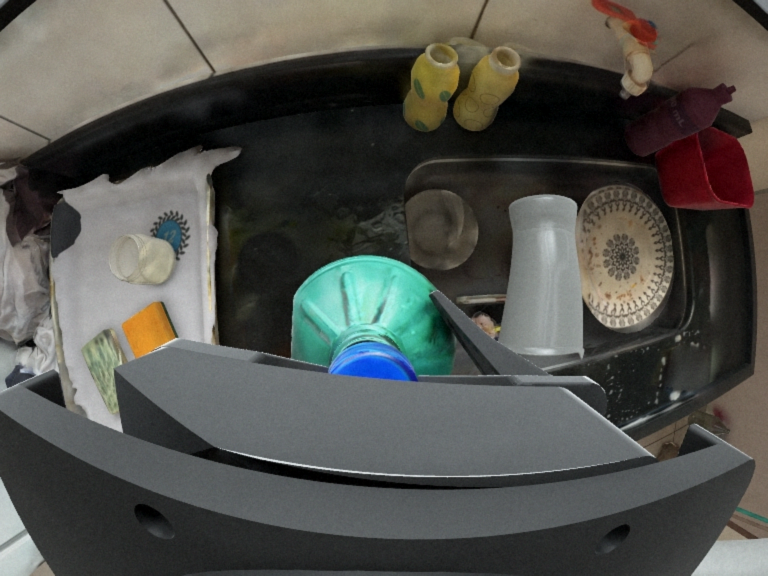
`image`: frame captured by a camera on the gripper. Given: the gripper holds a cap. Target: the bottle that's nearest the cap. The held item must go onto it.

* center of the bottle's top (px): [368, 373]
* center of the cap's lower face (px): [371, 386]
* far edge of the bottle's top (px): [369, 406]
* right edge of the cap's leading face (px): [416, 384]
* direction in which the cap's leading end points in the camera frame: [-0.05, 0.09, 0.99]
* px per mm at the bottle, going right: 2.6
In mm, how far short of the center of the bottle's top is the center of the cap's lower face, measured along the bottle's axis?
Can't tell exactly from nearly end-on: probably 1 to 15 mm. A side view would settle it.
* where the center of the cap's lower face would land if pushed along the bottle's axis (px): [371, 384]
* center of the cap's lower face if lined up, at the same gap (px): [368, 375]
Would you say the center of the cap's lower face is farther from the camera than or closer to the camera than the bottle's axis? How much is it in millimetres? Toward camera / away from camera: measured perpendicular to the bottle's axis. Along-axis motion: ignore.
5 mm farther
